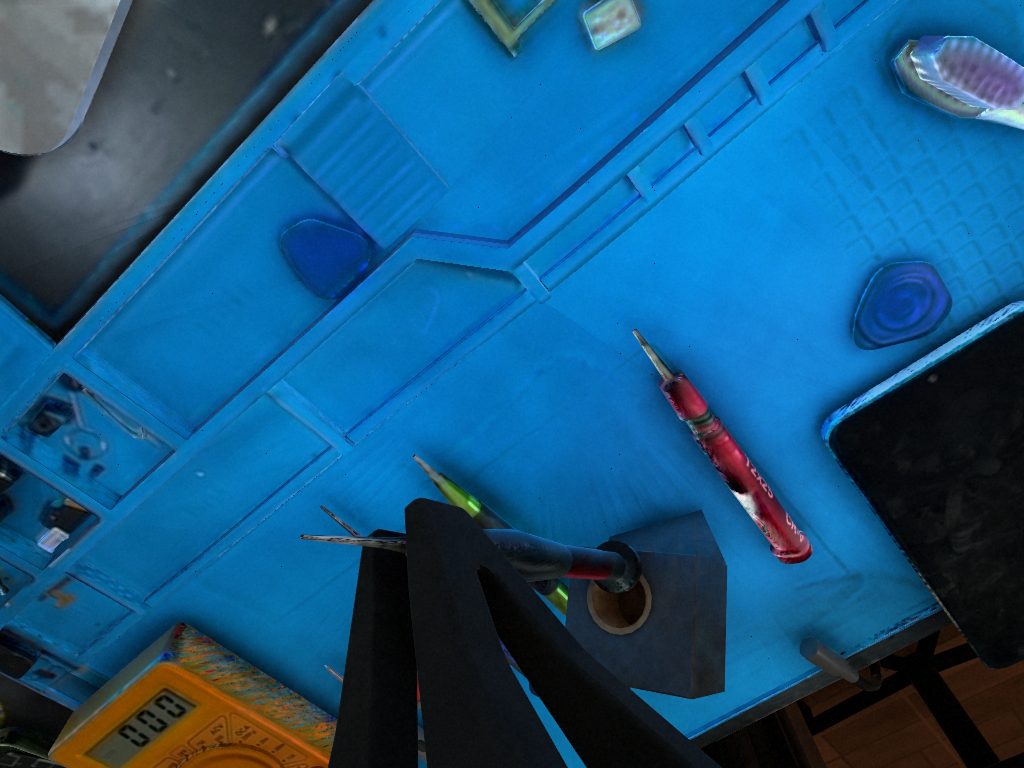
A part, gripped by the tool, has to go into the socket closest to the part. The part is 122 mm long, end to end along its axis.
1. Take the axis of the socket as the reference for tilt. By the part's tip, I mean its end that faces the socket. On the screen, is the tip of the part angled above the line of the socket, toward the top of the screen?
Yes
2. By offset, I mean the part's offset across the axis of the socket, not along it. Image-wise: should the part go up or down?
Down
